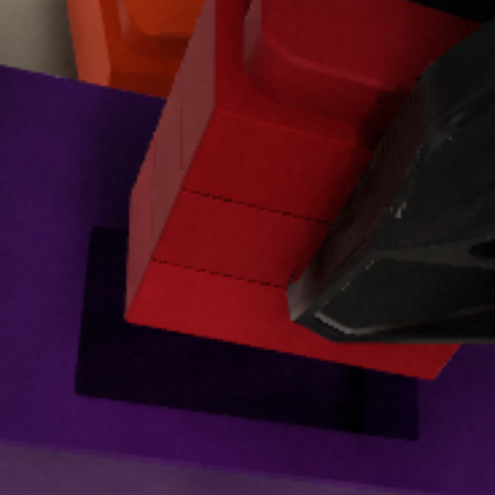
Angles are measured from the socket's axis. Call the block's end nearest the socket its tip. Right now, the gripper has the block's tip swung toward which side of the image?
Left
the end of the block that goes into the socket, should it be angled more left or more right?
right
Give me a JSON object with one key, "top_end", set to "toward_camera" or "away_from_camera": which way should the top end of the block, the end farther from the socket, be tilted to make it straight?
{"top_end": "toward_camera"}
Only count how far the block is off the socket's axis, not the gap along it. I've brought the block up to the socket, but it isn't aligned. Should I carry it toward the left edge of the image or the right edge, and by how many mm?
The left edge, 1 mm
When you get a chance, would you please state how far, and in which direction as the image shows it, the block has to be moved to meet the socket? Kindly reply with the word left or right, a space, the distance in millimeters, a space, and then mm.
left 1 mm
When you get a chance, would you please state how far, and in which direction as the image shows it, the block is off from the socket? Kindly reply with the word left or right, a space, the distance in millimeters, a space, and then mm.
right 1 mm
